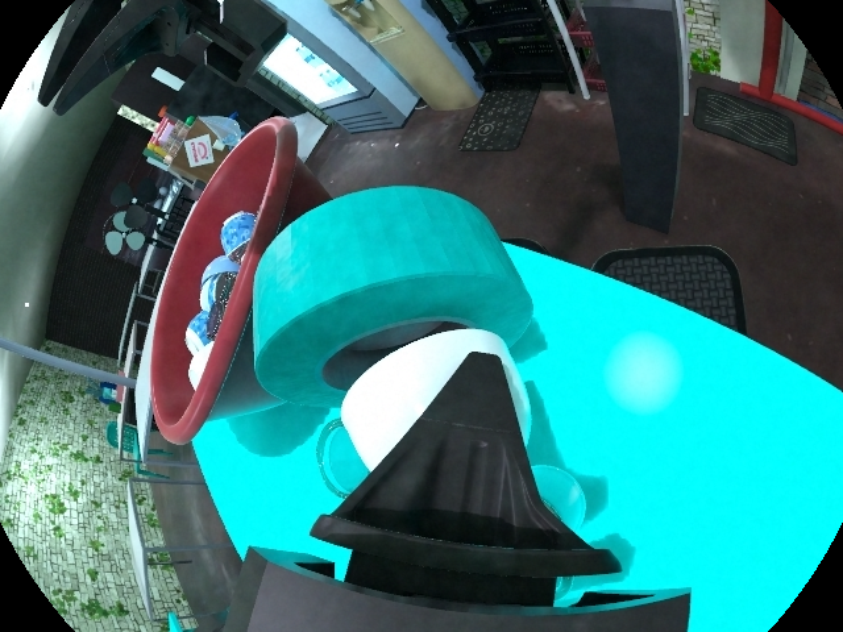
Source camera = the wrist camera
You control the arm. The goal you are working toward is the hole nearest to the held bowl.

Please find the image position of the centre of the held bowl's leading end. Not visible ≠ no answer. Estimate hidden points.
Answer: (428, 392)
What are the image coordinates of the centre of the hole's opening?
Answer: (401, 363)
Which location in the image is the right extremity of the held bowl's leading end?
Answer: (506, 357)
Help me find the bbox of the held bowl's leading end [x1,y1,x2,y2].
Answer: [340, 327, 506, 437]
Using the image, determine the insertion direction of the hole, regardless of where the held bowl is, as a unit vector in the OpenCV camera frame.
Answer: [-0.27, -0.84, 0.47]
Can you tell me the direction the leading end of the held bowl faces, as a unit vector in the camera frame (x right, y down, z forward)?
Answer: [-0.38, -0.67, 0.64]
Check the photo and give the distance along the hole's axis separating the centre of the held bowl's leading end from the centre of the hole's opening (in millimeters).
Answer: 24
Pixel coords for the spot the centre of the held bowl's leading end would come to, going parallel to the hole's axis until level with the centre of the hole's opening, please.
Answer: (415, 347)
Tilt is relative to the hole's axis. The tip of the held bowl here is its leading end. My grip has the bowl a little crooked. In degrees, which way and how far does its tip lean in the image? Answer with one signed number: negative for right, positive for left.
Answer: 8°
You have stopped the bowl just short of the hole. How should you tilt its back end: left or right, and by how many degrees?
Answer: Left, 8°
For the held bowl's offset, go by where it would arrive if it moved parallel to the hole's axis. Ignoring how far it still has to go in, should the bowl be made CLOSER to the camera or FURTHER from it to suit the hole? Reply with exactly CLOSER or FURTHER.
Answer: FURTHER
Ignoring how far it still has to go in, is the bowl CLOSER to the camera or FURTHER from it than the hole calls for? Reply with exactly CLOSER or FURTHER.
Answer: CLOSER
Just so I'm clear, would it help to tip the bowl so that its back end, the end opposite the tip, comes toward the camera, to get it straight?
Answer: No
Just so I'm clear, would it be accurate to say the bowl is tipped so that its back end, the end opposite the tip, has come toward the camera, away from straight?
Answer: Yes
